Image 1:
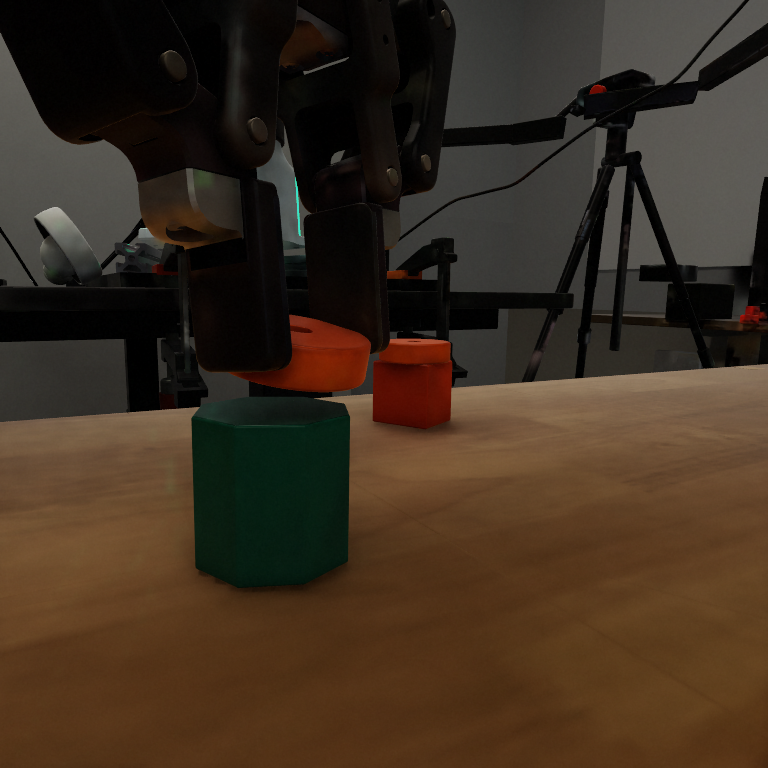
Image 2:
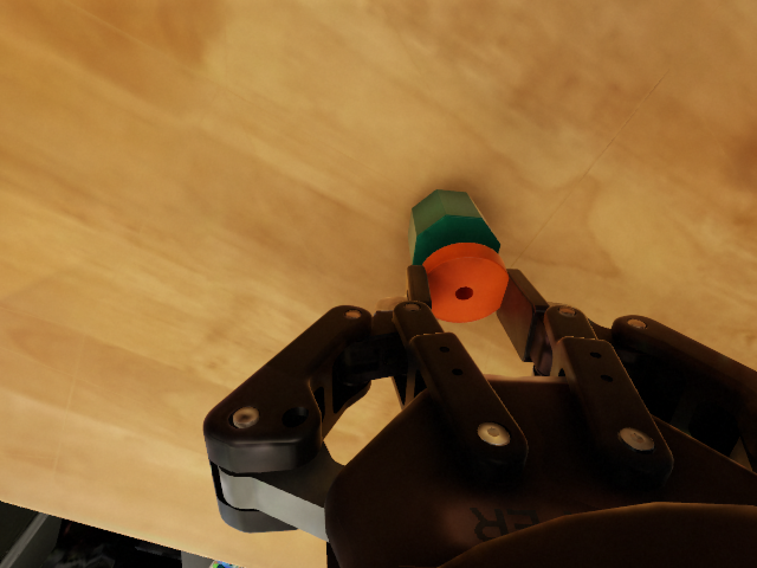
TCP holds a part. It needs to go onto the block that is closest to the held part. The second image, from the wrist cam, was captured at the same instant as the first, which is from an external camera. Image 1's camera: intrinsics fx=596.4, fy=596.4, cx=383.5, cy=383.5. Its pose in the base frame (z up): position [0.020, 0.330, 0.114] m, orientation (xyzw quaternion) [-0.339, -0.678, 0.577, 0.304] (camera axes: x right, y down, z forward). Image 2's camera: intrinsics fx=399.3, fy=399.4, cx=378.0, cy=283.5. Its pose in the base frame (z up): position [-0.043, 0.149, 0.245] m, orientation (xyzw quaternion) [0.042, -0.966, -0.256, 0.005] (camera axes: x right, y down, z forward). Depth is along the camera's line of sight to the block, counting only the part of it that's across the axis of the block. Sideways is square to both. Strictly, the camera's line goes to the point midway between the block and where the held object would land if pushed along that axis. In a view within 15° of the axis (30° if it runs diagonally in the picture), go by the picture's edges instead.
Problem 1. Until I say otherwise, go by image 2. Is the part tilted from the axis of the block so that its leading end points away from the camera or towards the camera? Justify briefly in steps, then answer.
If it were straight, the part would be seen about 31° from end-on
It's seen about 41° from end-on
Its rear end leans 41 - 31 = 10° away from the camera, so its leading end points towards the camera
Answer: towards
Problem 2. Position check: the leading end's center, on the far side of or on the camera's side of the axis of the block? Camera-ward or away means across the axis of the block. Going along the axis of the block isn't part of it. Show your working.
Image 2: leading end at [460, 277], block at [455, 256]
Image 1: leading end at [290, 368], block at [272, 409]
Let g be the gap along the axis, d the offset away from image 2's camera, and s the offset to the right in image 2
s ≈ -0.7 mm
In image 2 it looks 9.0 mm out along the axis: 0.46 g + 0.89 d = 9.0
In image 1 it looks 9.8 mm out along the axis: 0.98 g - 0.06 d + 0.18 s = 9.8
Solving: g = 10.4 mm, d = 4.7 mm
Answer: far side
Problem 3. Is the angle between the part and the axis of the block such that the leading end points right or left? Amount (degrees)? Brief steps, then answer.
Leading end at [460, 277]
10 mm back along its center line: [464, 292]
If it were straight, that would be at [465, 288]
The difference has a component of 2.2 px left
At about 2.52 px/mm, that's 2.2 / 2.52 = 0.9 mm
Its rear end leans asin(0.9 / 10) = 5° that way, so its leading end points right
Answer: right, 5 degrees
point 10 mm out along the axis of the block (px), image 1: [272, 369]
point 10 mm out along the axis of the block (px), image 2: [459, 266]
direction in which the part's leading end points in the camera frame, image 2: [0.02, -0.66, 0.75]
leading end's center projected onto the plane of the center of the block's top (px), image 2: [457, 265]
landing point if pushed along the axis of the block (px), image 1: [290, 410]
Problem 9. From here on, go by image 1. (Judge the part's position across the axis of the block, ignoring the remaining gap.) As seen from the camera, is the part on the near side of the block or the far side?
near
